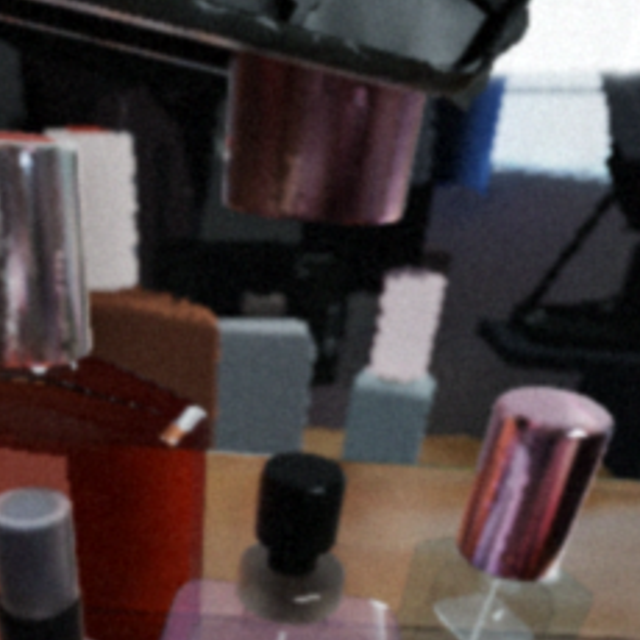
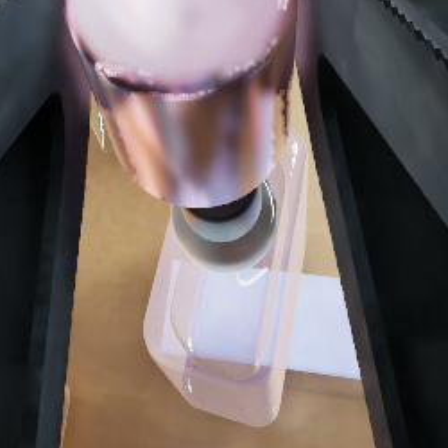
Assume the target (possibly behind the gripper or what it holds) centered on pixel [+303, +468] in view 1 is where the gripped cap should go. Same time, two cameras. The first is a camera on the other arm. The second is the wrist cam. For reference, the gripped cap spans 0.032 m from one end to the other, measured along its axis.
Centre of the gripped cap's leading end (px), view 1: [311, 208]
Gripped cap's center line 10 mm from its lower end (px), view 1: [325, 96]
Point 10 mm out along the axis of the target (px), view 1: [313, 396]
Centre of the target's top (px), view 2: [216, 175]
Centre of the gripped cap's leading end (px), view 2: [198, 112]
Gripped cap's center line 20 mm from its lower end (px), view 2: [186, 28]
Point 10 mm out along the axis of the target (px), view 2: [211, 150]
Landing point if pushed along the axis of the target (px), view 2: [217, 199]
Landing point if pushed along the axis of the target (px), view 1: [281, 469]

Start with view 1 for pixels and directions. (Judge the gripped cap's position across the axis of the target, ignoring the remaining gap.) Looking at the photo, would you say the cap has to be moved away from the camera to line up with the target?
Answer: Yes

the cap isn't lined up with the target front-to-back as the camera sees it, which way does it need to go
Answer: back, away from the camera

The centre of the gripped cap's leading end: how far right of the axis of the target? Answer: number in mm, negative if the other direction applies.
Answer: -3

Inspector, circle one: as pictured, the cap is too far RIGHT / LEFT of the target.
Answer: Left

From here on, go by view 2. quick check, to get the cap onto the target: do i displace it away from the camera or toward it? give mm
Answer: away from the camera, 3 mm
